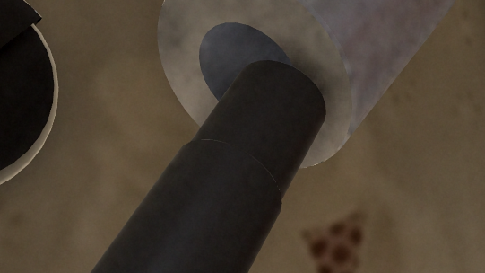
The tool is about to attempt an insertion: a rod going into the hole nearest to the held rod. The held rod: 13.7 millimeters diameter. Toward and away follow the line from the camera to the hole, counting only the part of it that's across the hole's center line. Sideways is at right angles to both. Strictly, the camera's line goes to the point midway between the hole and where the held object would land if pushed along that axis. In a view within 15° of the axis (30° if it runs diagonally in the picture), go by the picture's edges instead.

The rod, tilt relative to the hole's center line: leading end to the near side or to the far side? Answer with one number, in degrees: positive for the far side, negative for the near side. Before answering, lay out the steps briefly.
Leading end at (281, 97)
20 mm back along its center line: (213, 205)
If it were straight, that would be at (192, 189)
The difference has a component of 2.0 px to the near side
At about 4.95 px/mm, that's 2.0 / 4.95 = 0.4 mm
Its tail end leans asin(0.4 / 20) = 1° that way, so its leading end points to the far side
So: 1

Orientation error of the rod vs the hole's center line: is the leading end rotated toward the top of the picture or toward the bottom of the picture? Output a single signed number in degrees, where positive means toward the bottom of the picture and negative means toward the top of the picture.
-8

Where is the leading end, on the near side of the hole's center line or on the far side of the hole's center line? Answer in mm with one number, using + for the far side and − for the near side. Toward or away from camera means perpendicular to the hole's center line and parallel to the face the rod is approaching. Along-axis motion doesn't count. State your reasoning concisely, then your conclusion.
Leading end at (281, 97), hole at (247, 76)
Gap along the axis ≈ 3.2 mm
Pushed straight in, it lands at (293, 85)
Its miss has a component of 26.2 px to the near side
Scale that way ≈ 5.09 px/mm
Offset = 26.2 / 5.09 = 5.1 mm
So: -5.1

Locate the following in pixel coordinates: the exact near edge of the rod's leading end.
(308, 72)

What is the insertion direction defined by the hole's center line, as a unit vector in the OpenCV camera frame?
[0.55, -0.53, 0.64]

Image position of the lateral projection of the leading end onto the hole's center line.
(235, 87)
